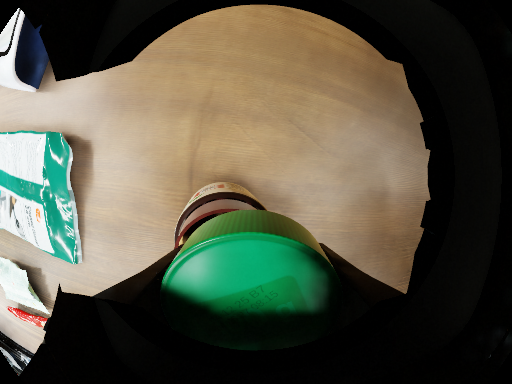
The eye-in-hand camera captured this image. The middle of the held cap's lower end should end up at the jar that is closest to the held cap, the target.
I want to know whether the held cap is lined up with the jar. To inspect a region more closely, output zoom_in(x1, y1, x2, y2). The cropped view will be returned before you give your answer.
zoom_in(100, 110, 370, 380)
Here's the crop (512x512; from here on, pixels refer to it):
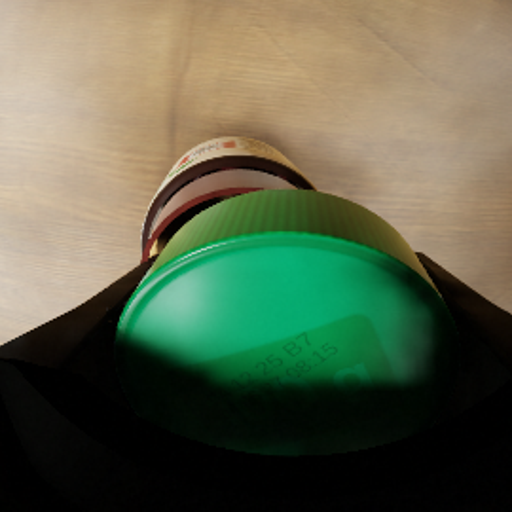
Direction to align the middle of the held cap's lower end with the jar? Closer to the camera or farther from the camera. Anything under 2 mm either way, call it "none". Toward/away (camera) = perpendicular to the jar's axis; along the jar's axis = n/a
none
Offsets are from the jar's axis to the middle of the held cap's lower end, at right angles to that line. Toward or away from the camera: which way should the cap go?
Toward the camera
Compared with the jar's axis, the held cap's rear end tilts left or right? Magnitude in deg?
11 degrees left
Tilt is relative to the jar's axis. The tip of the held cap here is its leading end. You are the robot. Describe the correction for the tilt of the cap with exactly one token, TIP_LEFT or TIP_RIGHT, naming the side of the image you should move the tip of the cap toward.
TIP_LEFT
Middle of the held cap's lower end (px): [288, 324]
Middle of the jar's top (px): [244, 289]
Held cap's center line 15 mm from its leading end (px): [287, 365]
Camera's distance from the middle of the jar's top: 11.1 cm
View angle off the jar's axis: 30 degrees
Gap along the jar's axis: 18.7 mm
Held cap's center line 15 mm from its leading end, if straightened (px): [300, 364]
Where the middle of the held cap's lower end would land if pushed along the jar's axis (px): [276, 287]
